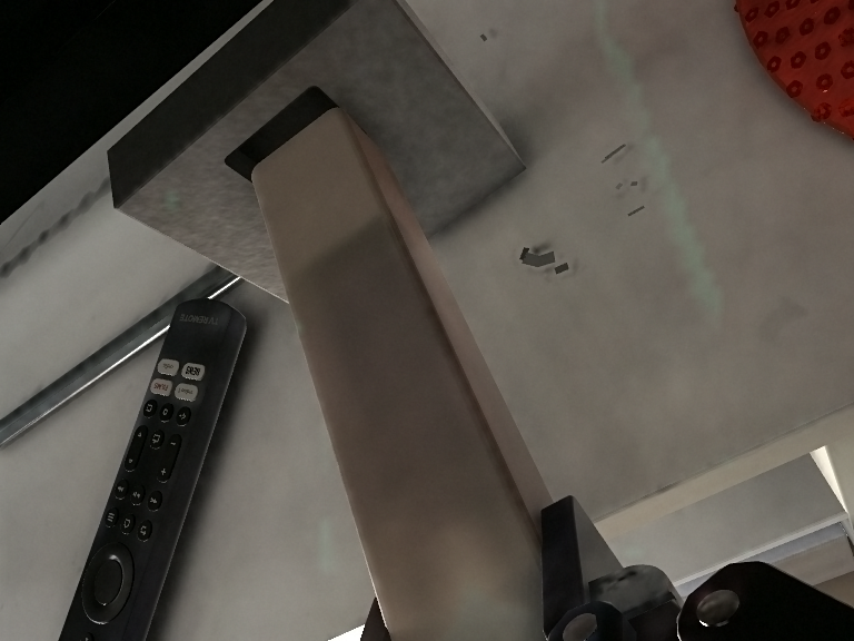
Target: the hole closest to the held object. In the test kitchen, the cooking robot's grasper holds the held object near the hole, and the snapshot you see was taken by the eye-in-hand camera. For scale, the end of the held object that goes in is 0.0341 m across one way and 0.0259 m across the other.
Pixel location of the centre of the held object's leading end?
[318, 160]
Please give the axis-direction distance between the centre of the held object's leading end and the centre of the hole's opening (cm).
0.40 cm
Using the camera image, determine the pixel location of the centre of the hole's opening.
[298, 149]
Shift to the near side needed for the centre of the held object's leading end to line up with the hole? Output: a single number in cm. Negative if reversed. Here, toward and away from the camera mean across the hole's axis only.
+0.30
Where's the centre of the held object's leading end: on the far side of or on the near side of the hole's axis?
Far side
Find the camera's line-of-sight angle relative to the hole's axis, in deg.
41 deg
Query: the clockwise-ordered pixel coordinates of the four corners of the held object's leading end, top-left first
[248, 167], [335, 101], [383, 153], [303, 212]
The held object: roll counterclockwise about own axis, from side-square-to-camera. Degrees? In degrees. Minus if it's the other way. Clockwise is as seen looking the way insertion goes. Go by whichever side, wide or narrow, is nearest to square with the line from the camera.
+21
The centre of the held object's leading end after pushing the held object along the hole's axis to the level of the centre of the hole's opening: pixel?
[315, 151]
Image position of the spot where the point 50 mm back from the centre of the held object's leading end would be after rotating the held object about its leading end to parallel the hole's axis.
[364, 284]
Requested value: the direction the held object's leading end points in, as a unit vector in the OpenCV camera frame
[-0.32, -0.76, 0.57]
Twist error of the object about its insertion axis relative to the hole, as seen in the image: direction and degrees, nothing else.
clockwise 3°
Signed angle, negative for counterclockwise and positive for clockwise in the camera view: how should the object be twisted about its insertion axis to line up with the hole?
-3°
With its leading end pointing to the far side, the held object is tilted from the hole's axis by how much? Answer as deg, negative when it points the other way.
+1
